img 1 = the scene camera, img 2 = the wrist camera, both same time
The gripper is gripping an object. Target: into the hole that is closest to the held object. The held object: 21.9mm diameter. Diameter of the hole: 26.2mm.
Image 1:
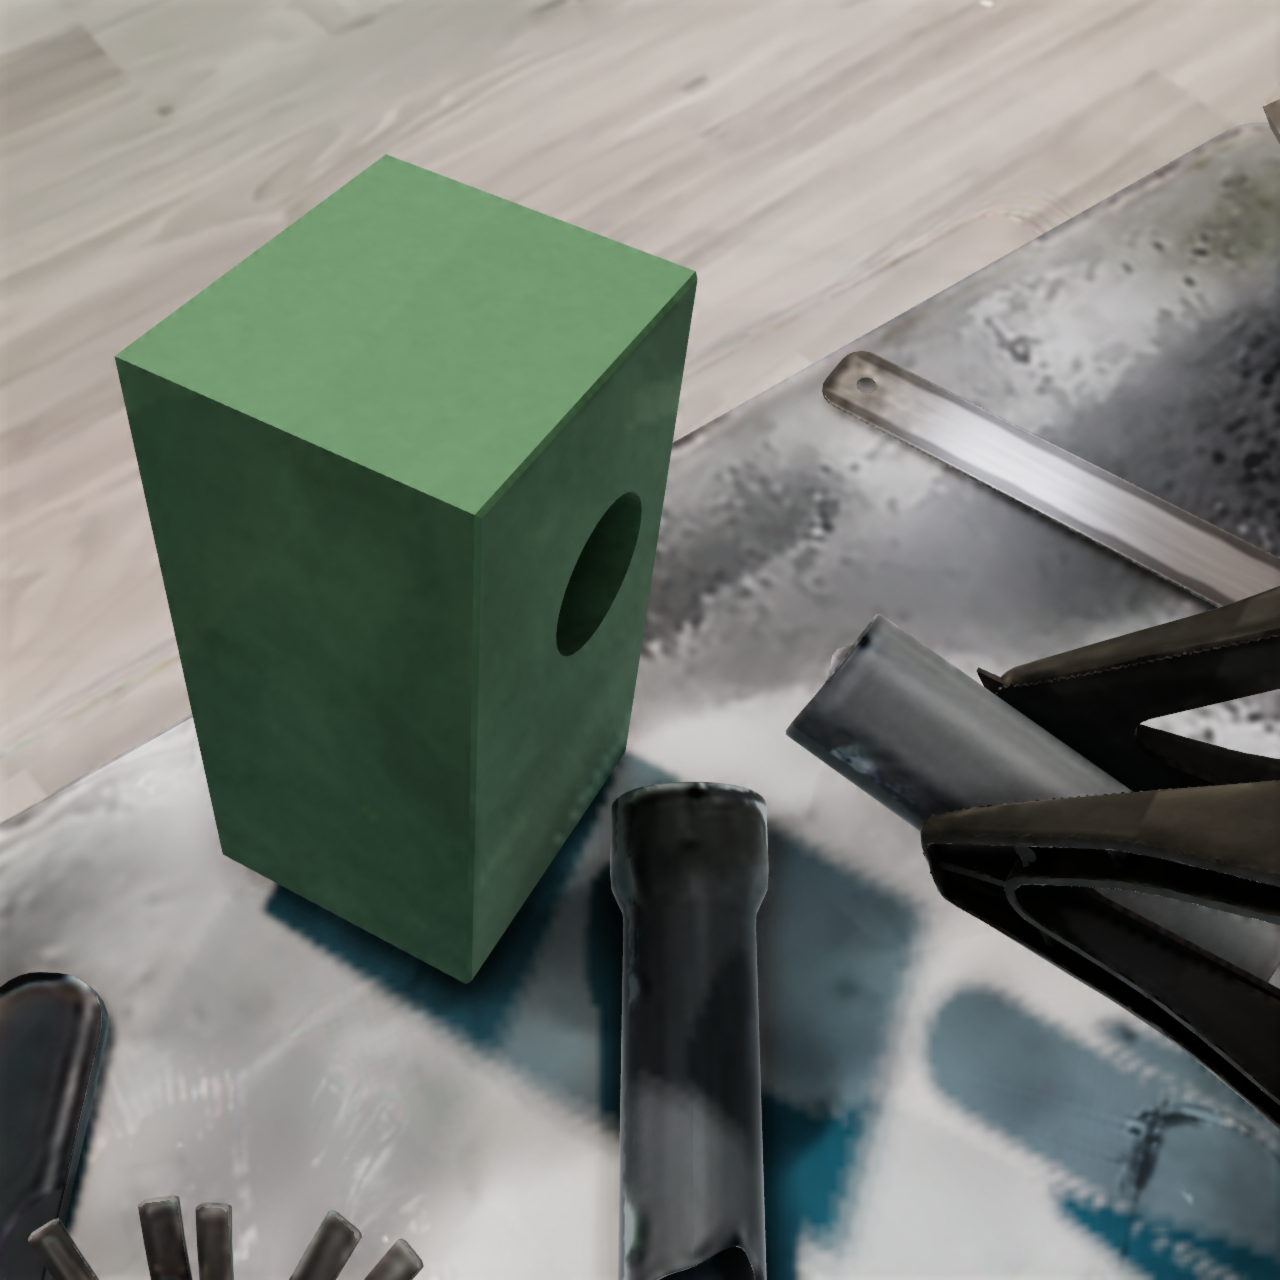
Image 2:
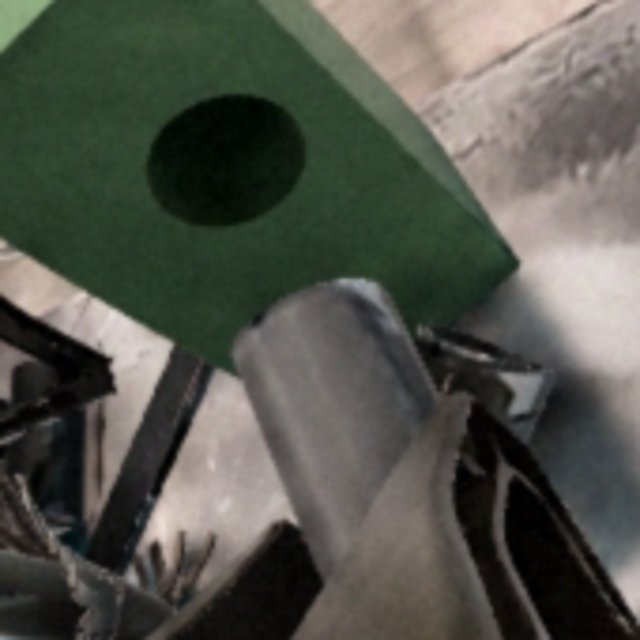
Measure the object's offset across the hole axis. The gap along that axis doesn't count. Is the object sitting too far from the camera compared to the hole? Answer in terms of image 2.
Yes
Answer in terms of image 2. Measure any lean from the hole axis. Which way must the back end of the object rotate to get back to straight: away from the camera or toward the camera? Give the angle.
Toward the camera, 13.4°
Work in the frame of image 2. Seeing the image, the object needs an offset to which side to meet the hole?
The left
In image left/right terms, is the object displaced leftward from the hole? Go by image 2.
No
